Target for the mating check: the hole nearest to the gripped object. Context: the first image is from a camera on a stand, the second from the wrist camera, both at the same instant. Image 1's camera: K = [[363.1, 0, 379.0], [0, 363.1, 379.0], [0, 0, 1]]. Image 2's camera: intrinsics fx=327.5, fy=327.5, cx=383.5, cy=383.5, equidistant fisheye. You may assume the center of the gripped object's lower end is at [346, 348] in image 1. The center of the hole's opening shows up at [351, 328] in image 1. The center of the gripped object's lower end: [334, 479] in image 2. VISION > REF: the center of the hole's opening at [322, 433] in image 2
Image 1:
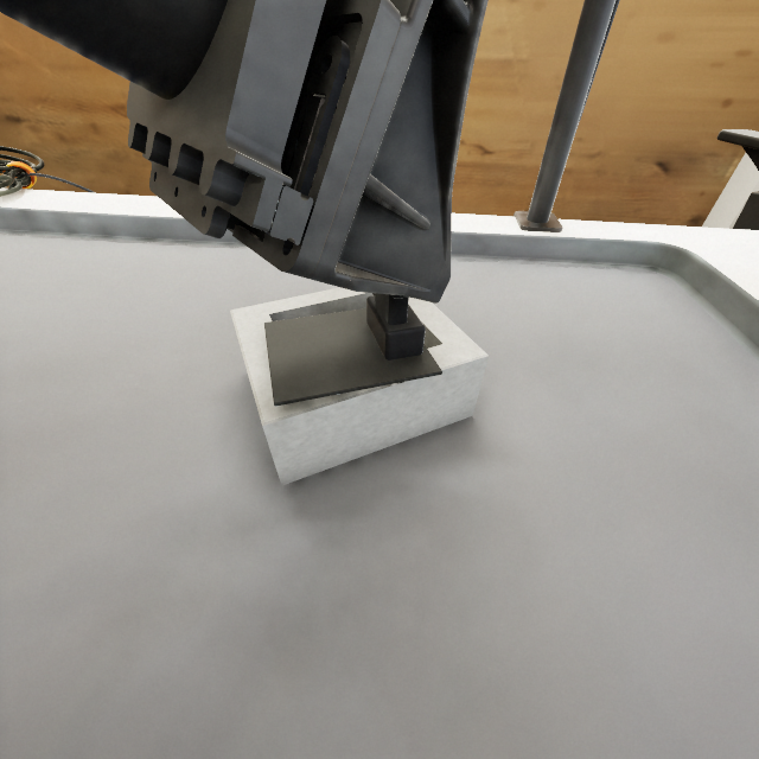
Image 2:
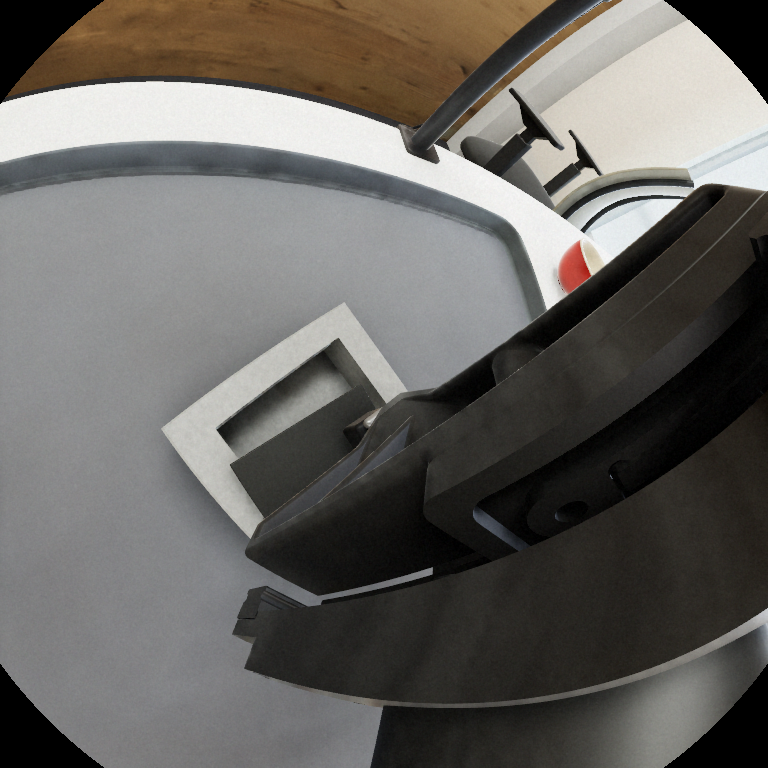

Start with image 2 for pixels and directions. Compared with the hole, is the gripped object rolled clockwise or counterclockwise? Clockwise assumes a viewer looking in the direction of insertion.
Clockwise

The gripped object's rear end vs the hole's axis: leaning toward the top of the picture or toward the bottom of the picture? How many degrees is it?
1.4° up

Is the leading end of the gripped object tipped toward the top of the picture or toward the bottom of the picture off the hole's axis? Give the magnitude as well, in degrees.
1.4° down

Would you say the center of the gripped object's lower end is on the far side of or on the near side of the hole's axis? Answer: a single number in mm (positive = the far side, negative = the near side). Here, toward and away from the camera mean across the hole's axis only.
4.4
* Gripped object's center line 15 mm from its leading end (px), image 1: [345, 320]
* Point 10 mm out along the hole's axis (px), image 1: [350, 311]
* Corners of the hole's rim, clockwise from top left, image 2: [214, 428], [338, 337], [409, 435], [308, 537]
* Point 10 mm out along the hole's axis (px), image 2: [330, 431]
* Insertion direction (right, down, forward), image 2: [-0.51, 0.20, 0.84]
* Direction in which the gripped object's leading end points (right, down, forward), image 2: [-0.51, 0.23, 0.83]
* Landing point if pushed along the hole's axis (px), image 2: [332, 478]
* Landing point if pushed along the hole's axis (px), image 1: [346, 353]
